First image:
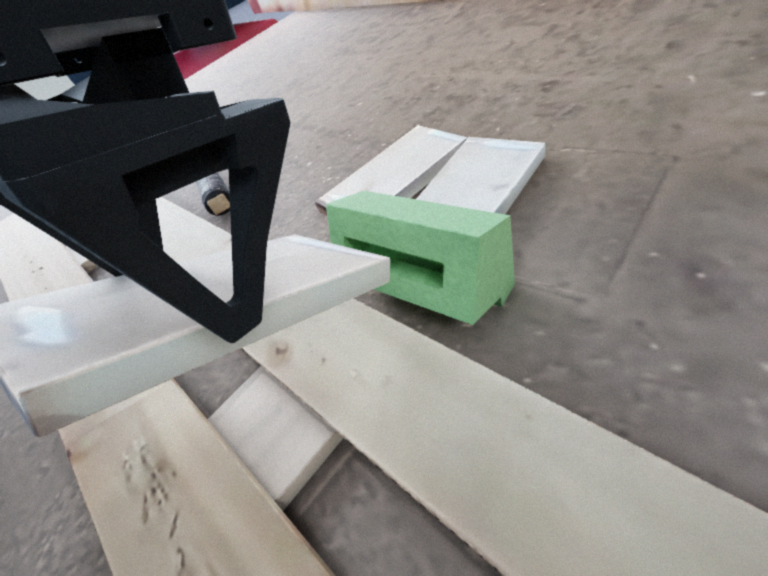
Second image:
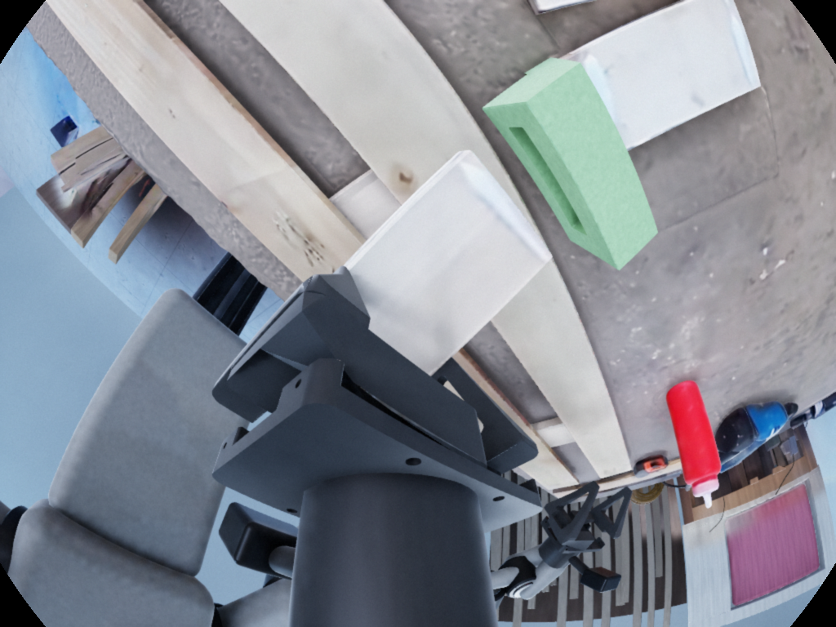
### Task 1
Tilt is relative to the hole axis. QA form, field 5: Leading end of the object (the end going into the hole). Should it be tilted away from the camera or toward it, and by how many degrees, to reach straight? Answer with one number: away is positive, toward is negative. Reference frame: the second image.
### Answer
-6°
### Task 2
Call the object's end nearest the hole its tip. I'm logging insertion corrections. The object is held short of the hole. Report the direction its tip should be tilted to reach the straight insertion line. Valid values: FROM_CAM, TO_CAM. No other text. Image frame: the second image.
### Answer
TO_CAM
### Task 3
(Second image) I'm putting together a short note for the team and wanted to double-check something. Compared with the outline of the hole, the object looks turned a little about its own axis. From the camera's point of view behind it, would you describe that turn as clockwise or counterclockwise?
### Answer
Counterclockwise
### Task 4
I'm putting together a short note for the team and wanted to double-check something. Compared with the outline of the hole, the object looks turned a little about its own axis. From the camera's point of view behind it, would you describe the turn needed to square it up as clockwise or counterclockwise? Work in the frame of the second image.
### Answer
Clockwise
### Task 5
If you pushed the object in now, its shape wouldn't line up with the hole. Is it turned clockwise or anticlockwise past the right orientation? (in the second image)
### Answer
It's turned anticlockwise past it.
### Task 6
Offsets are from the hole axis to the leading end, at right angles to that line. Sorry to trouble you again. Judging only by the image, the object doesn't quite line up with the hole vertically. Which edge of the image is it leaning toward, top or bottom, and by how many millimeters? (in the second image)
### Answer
Top, 5.2 mm
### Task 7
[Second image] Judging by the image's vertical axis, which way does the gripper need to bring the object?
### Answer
Down
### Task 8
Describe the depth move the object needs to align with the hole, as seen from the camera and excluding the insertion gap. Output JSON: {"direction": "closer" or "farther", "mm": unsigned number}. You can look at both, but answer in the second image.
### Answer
{"direction": "farther", "mm": 17.1}
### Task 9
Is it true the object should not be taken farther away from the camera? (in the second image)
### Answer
No
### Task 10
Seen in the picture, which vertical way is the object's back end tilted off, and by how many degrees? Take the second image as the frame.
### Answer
Down, 4°
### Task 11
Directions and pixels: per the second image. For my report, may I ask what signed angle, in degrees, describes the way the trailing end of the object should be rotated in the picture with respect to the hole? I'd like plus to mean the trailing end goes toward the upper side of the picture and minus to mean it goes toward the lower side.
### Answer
+4°
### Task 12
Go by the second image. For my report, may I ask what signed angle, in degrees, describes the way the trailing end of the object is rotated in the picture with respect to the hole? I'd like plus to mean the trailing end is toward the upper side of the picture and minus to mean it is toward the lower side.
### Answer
-4°
